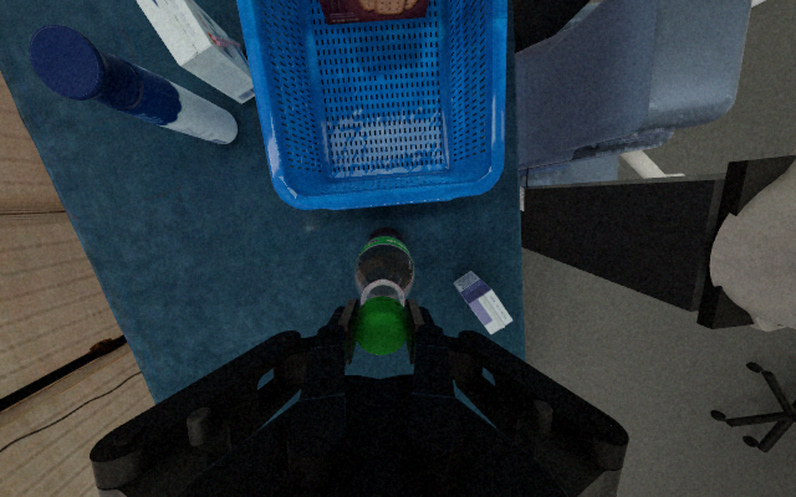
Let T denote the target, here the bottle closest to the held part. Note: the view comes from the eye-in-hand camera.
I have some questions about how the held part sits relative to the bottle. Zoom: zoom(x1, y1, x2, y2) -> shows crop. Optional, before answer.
zoom(320, 250, 450, 380)
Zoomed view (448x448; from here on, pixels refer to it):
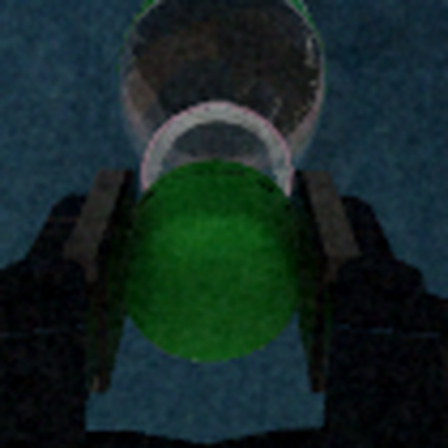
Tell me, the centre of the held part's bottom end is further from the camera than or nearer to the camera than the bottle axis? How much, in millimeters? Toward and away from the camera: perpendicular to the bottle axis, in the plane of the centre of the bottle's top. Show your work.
Leading end at (214, 233), bottle at (215, 212)
Gap along the axis ≈ 12.3 mm
Pushed straight on, it lands at (215, 201)
Its miss has a component of 10.9 px nearer to the camera
Scale that way ≈ 4.61 px/mm
Offset = 10.9 / 4.61 = 2.4 mm
Answer: 2.4 mm nearer
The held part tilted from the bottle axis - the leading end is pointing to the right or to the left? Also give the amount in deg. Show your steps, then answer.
Leading end at (214, 233)
10 mm back along its center line: (212, 267)
If it were straight, that would be at (212, 263)
The difference has a component of 0.7 px to the right
At about 5.84 px/mm, that's 0.7 / 5.84 = 0.1 mm
Its rear end leans asin(0.1 / 10) = 1° that way, so its leading end points to the left
Answer: 1° left
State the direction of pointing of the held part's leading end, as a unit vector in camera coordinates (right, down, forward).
[-0.05, -0.30, 0.95]
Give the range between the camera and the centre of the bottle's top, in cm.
16.5 cm
